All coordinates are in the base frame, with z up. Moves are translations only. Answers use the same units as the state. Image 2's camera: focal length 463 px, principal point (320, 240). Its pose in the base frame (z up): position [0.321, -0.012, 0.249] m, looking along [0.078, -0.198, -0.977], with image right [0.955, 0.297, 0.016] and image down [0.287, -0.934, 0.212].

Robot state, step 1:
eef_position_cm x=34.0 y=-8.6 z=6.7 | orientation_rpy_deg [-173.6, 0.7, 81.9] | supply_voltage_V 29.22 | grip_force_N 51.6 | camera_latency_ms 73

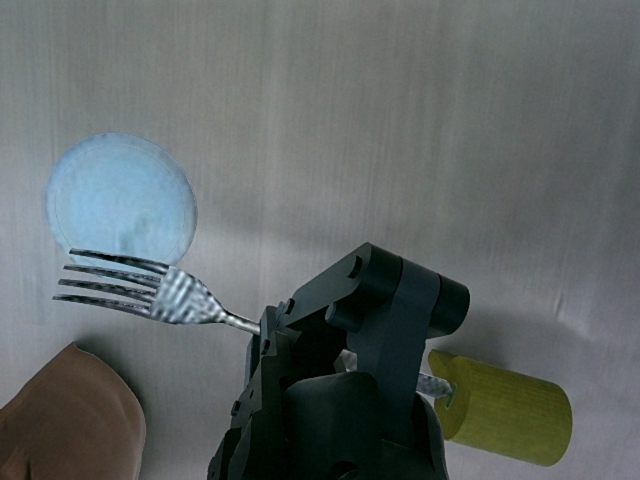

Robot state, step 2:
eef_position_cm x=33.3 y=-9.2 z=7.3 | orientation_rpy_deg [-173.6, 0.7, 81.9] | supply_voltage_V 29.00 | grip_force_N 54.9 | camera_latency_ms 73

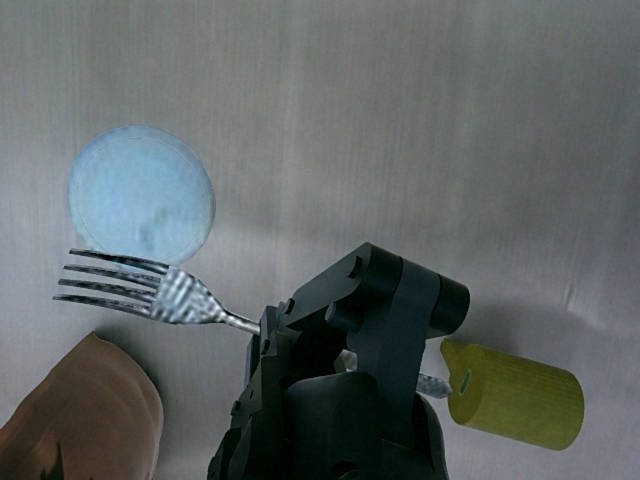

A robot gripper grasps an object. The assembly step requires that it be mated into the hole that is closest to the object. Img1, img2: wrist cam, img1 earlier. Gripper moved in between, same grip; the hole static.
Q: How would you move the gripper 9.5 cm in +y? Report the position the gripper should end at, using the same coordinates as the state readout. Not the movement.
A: x=33.3 y=0.3 z=7.3

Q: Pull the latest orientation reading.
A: [-173.6, 0.7, 81.9]

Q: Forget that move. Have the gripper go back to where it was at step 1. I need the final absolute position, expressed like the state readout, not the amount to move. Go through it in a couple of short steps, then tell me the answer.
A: Now at x=33.3 y=-9.2 z=7.3
Move by x=0.7 y=0.6 z=-0.6
x: 33.3 + 0.7 = 34.0
y: -9.2 + 0.6 = -8.6
z: 7.3 - 0.6 = 6.7
So: x=34.0 y=-8.6 z=6.7
